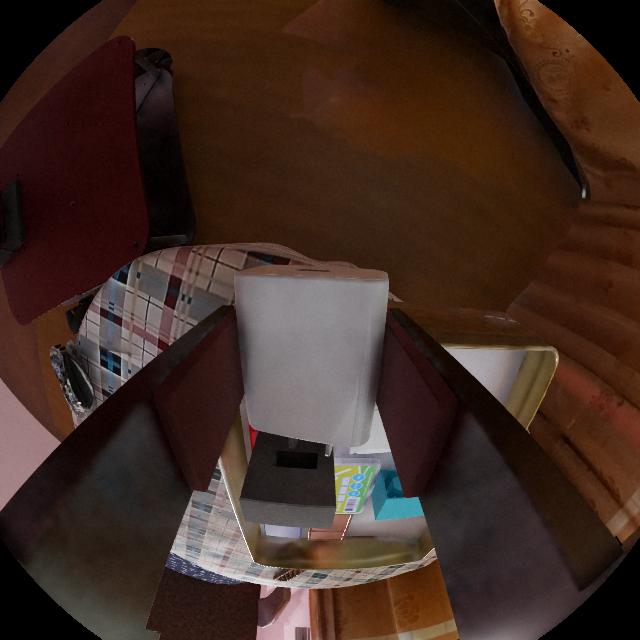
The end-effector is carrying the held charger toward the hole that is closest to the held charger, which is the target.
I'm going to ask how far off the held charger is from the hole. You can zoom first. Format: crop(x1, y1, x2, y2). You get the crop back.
crop(200, 350, 400, 550)
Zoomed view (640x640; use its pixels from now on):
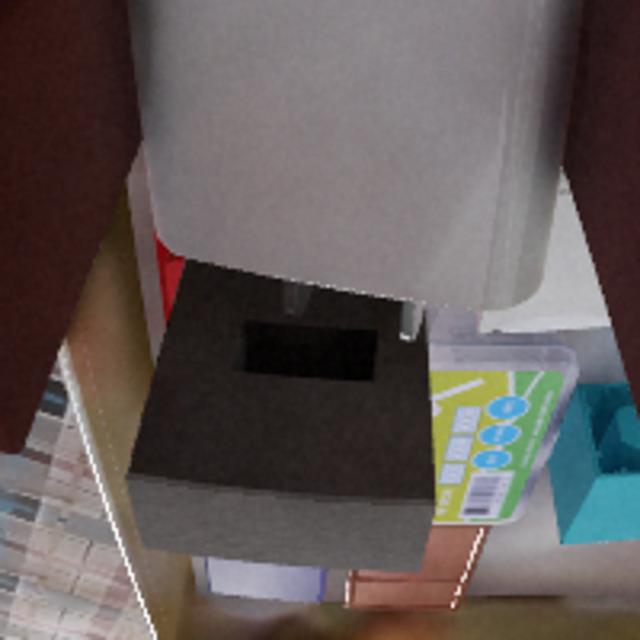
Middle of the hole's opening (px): (306, 351)
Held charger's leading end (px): (354, 320)
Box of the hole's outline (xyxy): [231, 319, 378, 382]
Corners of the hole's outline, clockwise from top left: (240, 319), (378, 330), (378, 382), (231, 370)
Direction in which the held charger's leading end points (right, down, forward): [-0.02, 0.95, 0.31]
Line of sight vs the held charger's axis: 44 degrees
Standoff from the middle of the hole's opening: 3.2 mm
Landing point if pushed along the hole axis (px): (353, 339)

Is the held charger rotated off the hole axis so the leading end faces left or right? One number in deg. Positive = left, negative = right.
-3

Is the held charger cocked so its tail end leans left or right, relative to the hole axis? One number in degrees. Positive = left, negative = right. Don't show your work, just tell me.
3

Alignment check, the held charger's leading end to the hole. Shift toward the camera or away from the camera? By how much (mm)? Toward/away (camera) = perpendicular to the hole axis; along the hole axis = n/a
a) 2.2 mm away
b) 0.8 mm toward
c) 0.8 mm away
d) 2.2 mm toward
d

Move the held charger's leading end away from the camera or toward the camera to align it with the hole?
Toward

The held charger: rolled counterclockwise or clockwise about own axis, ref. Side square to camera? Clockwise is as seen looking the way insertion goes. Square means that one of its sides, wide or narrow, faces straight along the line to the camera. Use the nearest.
Clockwise

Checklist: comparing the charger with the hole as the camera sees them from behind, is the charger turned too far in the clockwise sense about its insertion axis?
Yes
